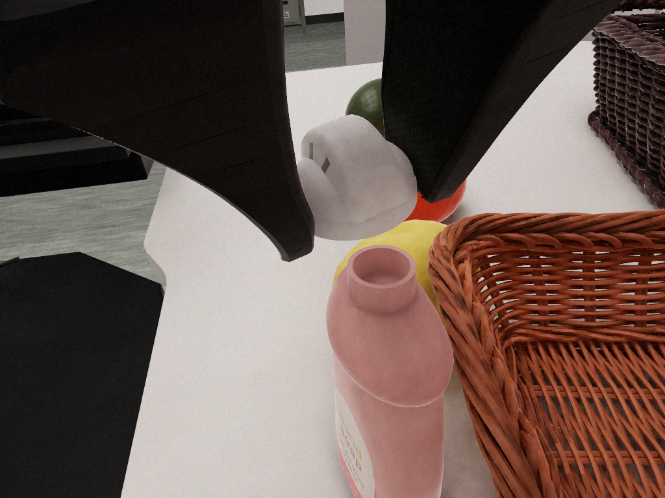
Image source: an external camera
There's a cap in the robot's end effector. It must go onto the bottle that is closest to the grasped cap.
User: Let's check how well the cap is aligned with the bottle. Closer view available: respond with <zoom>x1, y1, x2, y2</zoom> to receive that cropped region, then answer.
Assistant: <zoom>220, 20, 580, 380</zoom>
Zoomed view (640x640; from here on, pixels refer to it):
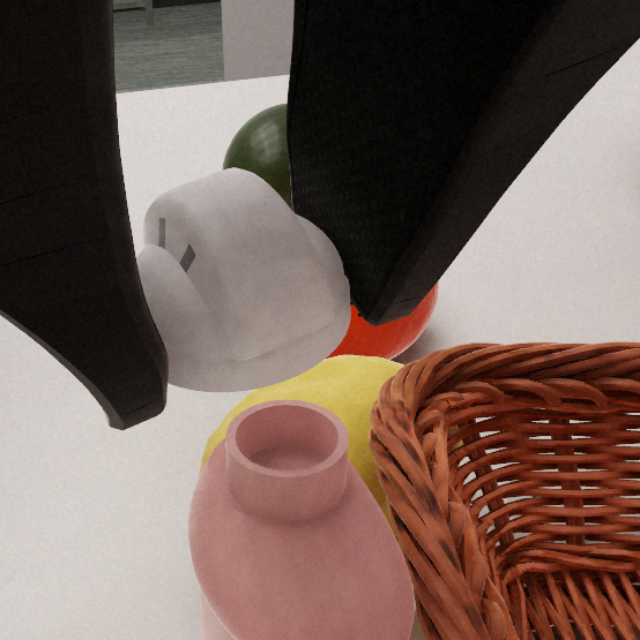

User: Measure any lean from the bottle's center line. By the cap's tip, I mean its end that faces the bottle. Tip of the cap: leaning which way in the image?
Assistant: Right

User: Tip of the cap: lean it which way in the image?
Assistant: Left

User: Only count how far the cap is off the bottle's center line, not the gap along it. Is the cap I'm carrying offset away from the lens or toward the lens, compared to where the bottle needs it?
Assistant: It's offset toward the lens.

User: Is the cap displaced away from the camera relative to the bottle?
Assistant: No

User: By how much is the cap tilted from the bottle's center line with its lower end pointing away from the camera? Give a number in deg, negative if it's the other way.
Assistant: +4
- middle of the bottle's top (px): (286, 436)
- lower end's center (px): (239, 325)
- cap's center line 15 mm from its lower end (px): (223, 221)
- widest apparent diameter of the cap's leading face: 221 px
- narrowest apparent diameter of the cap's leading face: 128 px
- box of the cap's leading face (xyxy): [131, 265, 350, 397]
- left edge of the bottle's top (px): (224, 437)

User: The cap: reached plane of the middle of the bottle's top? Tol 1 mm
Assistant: no
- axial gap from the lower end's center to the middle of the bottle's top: 25 mm
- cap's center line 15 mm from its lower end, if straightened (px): (234, 216)
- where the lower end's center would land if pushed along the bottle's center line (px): (245, 472)
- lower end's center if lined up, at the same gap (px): (286, 292)
